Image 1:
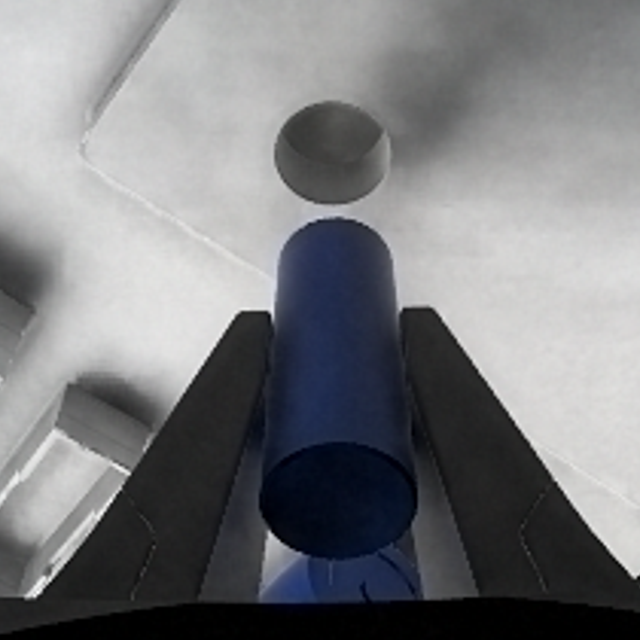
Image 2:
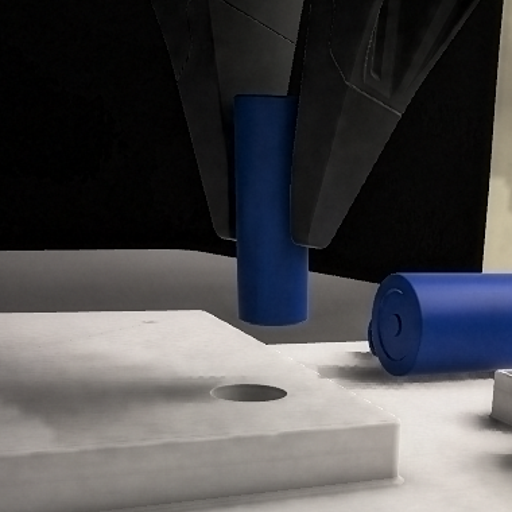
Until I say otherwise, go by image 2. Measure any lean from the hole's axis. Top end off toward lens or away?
toward
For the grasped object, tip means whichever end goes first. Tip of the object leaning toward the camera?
No
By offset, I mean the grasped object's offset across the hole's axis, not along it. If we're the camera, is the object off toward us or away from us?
away from us
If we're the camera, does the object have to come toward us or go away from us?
toward us
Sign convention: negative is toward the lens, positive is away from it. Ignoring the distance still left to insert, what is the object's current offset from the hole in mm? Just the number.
8
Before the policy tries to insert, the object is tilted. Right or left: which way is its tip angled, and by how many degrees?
Right, 2 degrees
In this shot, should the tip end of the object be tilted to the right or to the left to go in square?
It should be tilted to the left.
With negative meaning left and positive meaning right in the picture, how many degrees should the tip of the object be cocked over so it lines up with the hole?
-2°
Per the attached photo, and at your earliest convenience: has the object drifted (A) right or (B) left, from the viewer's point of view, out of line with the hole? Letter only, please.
A
